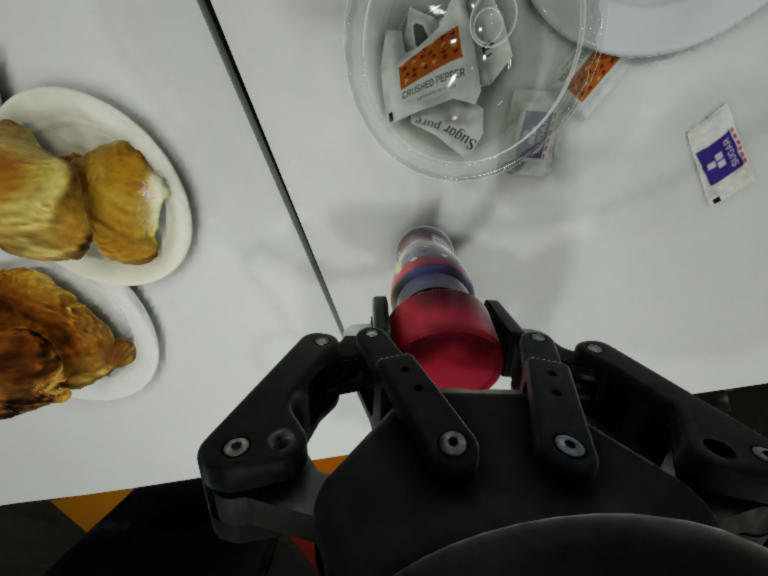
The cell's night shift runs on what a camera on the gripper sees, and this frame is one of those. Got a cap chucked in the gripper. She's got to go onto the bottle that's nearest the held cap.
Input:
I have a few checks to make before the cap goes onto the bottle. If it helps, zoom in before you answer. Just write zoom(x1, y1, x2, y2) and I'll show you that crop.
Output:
zoom(350, 250, 510, 410)
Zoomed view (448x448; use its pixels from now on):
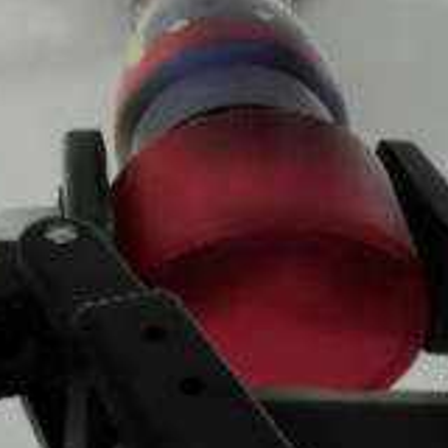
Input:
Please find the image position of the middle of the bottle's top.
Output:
(241, 205)
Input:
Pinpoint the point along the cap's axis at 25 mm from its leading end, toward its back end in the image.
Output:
(262, 332)
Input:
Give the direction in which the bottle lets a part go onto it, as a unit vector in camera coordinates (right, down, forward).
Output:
[0.05, -0.43, 0.90]
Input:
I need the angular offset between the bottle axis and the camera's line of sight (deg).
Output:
32°
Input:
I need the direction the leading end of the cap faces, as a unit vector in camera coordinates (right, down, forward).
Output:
[0.01, -0.59, 0.80]
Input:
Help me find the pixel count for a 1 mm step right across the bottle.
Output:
5.4
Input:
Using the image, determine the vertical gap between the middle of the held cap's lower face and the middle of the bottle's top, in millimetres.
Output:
6.1 mm
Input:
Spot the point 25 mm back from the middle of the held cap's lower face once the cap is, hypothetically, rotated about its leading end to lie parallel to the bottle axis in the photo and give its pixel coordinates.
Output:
(259, 310)
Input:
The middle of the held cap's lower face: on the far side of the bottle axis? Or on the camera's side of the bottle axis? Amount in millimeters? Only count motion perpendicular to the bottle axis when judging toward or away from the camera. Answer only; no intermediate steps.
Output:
Camera's side, 0.4 mm
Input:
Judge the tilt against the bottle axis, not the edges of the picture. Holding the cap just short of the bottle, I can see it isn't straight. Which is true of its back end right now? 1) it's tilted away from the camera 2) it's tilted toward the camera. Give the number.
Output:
1
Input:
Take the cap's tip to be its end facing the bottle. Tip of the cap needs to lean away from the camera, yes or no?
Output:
Yes
